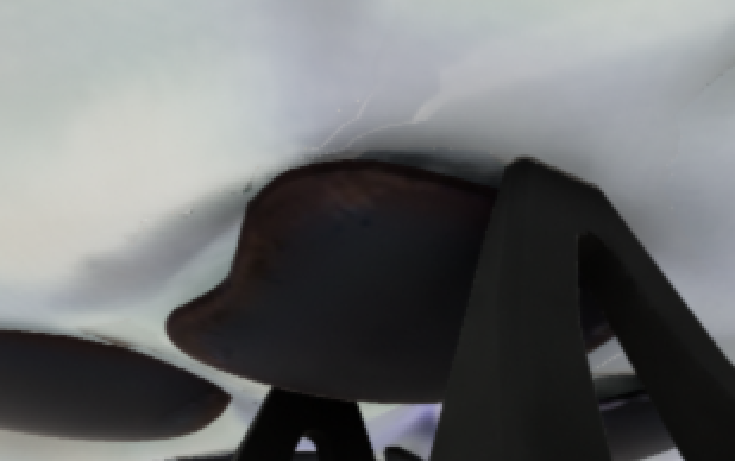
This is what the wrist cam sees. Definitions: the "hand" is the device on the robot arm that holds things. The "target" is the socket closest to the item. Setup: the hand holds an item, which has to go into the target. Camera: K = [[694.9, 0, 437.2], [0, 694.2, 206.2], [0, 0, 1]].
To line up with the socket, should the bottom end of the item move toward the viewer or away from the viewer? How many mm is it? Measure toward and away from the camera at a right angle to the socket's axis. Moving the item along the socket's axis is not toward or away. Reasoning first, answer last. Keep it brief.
Leading end at (403, 308), socket at (422, 311)
Gap along the axis ≈ 3.9 mm
Pushed straight in, it lands at (403, 289)
Its miss has a component of 22.0 px toward the viewer
Scale that way ≈ 2.46 px/mm
Offset = 22.0 / 2.46 = 8.9 mm
=> 8.9 mm away
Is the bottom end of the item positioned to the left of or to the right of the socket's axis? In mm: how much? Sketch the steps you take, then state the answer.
Leading end at (403, 308), socket at (422, 311)
Gap along the axis ≈ 3.9 mm
Pushed straight in, it lands at (403, 289)
Its miss has a component of 19.2 px to the left
Scale that way ≈ 5.32 px/mm
Offset = 19.2 / 5.32 = 3.6 mm
=> 3.6 mm left
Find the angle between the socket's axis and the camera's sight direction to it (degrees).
64
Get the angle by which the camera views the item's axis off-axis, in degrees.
63
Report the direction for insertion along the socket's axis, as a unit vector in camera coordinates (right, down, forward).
[-0.02, -0.82, 0.57]
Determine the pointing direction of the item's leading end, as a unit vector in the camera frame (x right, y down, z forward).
[-0.05, -0.82, 0.57]
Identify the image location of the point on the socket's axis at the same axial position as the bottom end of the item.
(423, 329)
